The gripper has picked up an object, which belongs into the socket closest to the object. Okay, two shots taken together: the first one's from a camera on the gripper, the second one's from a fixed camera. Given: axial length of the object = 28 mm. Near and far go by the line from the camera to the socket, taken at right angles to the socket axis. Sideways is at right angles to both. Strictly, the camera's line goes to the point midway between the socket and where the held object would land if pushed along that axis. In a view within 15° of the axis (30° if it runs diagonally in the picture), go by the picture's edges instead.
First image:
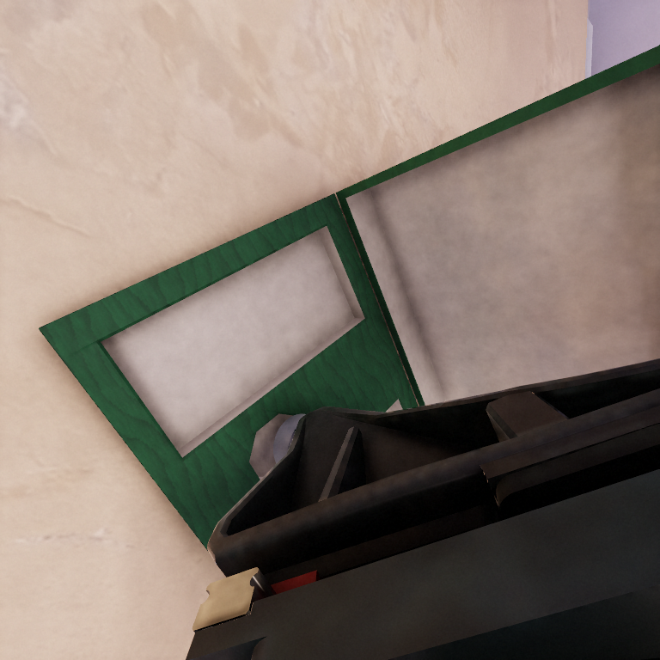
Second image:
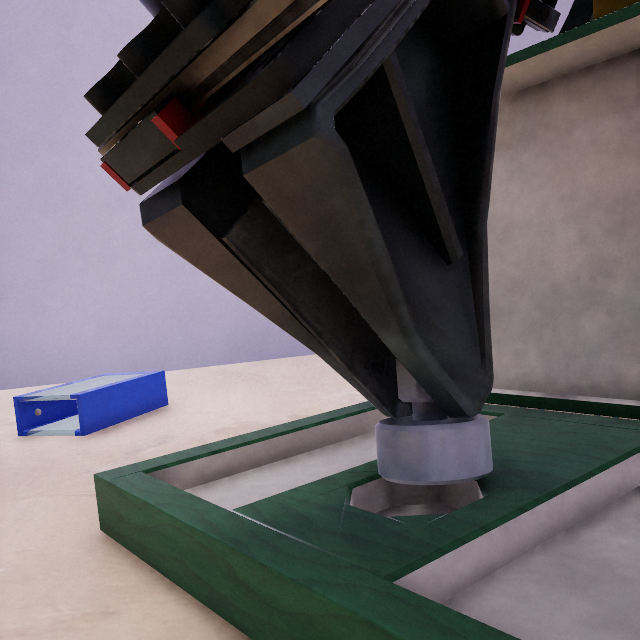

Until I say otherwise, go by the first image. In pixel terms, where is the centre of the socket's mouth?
[284, 449]
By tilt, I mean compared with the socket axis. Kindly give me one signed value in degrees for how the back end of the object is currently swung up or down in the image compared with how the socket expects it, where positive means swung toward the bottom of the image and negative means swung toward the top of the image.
-7°
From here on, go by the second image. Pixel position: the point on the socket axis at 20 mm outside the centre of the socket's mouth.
[406, 402]
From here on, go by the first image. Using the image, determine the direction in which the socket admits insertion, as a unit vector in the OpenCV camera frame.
[-0.60, -0.03, 0.80]
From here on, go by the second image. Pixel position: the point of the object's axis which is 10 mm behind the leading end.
[431, 430]
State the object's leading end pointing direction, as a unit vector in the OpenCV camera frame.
[0.07, 1.00, -0.06]
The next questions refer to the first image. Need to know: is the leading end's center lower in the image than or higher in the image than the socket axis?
higher
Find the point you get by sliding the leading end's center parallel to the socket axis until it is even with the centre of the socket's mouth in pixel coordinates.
[295, 442]
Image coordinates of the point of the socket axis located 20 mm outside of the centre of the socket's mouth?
[310, 464]
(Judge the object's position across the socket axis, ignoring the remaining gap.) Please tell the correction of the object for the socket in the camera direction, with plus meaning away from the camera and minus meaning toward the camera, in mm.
-3.7 mm
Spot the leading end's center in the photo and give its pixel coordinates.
[298, 444]
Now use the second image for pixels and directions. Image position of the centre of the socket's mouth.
[414, 489]
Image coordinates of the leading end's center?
[435, 473]
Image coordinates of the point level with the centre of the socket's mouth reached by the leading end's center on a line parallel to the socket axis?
[435, 483]
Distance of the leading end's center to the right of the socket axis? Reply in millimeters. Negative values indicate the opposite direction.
5.0
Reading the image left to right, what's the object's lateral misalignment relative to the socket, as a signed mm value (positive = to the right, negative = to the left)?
+5.0 mm
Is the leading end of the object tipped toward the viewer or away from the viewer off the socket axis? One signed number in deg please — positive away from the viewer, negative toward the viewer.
-7
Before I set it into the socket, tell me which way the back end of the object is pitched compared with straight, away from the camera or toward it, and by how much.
Away from the camera by 7°
